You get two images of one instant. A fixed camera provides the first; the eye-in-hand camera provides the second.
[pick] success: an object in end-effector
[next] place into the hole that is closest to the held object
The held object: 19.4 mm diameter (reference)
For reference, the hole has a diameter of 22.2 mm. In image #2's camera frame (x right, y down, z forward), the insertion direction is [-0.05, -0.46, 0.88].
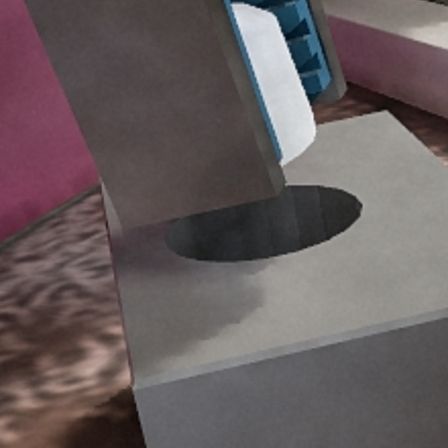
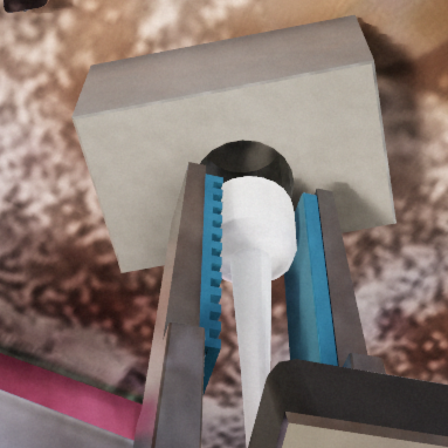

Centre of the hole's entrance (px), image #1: [263, 221]
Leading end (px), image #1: [233, 160]
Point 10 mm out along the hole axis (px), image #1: [247, 135]
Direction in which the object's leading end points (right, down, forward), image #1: [0.33, 0.86, 0.40]
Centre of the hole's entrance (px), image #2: [244, 185]
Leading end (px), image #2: [248, 210]
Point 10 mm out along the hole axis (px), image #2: [244, 208]
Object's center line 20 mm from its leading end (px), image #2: [251, 276]
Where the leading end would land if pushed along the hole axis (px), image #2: [247, 192]
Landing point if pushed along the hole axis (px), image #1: [245, 226]
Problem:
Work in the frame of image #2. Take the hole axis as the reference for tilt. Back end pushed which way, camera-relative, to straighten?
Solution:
Toward the camera.
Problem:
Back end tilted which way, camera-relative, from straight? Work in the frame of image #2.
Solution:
Away from the camera.
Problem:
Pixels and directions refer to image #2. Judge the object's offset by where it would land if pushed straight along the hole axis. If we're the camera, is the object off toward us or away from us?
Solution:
away from us
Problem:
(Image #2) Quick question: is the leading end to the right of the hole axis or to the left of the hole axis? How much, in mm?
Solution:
0.8 mm right
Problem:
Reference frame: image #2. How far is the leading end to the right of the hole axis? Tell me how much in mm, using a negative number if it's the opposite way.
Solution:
+0.8
